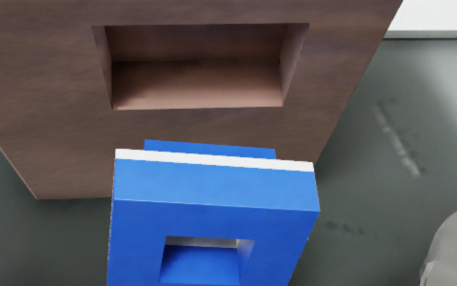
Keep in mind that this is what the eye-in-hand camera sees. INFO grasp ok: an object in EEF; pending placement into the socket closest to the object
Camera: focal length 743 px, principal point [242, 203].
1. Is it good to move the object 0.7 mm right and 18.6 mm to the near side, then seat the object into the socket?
Not yet. Tilt the object's rear end 21.8° to the far side, pivoting on its leading end. Roll it 7.5° counterclockwise, as seen from its rear end. Then make that move, and guide it straight in.
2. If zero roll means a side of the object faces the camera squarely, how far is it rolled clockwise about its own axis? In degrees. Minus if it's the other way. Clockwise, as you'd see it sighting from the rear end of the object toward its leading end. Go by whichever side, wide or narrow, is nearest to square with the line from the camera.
9.3
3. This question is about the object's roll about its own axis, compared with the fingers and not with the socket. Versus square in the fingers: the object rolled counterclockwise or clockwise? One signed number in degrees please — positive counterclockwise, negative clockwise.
-9.1
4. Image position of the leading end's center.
[201, 184]
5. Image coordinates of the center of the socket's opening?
[199, 71]
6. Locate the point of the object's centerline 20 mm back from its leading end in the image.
[204, 251]
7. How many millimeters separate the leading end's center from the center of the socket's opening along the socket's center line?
22.0 mm
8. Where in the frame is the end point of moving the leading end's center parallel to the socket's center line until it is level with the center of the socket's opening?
[198, 102]
